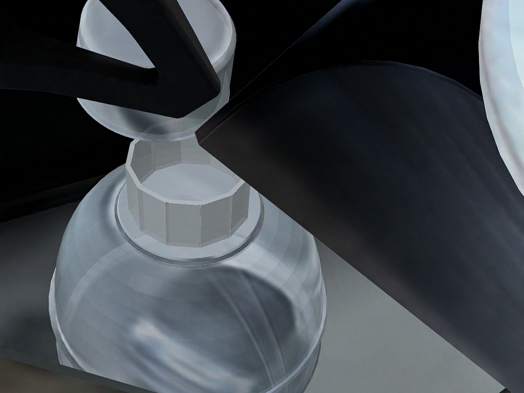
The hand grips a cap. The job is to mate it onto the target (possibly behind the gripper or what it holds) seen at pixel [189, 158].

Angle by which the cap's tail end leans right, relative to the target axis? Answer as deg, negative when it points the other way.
7.6

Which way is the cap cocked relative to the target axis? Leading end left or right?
left

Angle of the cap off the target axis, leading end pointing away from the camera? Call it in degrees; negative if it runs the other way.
7.8

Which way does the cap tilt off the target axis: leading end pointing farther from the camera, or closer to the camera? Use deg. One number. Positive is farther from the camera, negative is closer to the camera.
7.8

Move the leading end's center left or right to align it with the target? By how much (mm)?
right, 10 mm

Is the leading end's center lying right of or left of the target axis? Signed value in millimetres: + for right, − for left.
-10

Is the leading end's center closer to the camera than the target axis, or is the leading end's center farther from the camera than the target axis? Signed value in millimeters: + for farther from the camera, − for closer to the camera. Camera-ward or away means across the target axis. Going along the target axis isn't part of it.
6

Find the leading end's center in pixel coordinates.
[152, 80]

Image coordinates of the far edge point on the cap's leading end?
[153, 25]

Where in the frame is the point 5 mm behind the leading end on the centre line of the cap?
[154, 67]

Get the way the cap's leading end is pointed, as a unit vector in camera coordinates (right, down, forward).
[-0.20, 0.59, 0.79]

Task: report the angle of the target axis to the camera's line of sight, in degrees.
46.2°

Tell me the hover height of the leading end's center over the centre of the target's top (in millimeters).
24 mm

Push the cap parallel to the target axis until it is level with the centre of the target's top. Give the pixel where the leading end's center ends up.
[154, 144]
